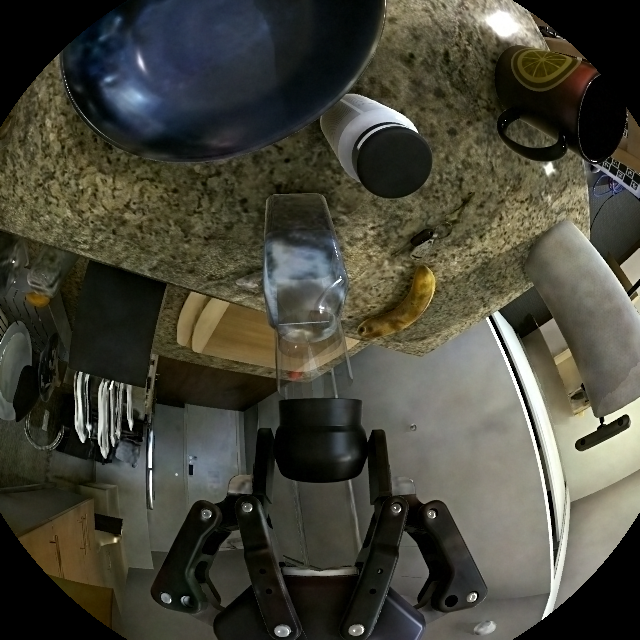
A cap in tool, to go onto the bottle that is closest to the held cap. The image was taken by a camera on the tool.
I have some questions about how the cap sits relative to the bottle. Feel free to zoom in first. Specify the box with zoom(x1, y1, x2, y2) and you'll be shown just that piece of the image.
zoom(230, 340, 400, 510)
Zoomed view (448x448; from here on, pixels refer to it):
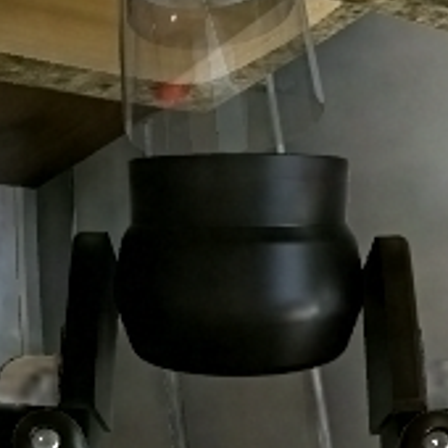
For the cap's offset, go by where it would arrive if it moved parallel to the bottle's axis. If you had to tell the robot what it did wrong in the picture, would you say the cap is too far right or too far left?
I'd say it's too far right.
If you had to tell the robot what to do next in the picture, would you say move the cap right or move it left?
I'd say move it left.
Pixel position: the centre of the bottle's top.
(226, 130)
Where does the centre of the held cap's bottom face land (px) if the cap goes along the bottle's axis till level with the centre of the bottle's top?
(234, 130)
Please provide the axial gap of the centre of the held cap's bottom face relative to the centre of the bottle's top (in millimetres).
7.7 mm
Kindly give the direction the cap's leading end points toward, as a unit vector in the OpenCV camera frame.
[0.00, -0.92, 0.39]
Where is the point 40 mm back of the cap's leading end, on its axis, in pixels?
(239, 345)
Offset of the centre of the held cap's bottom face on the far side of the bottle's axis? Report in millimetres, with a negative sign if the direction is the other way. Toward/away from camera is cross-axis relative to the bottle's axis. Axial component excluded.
0.8
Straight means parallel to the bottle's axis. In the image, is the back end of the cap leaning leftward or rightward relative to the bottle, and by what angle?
Leftward, 7°
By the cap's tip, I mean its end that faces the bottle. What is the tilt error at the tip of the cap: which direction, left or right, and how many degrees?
Right, 7°
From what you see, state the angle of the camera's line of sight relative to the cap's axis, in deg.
85°
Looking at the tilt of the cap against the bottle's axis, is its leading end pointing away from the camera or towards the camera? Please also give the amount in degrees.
Towards, 11°
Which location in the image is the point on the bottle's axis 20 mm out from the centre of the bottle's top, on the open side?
(237, 218)
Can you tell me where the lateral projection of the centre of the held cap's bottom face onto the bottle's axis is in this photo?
(230, 163)
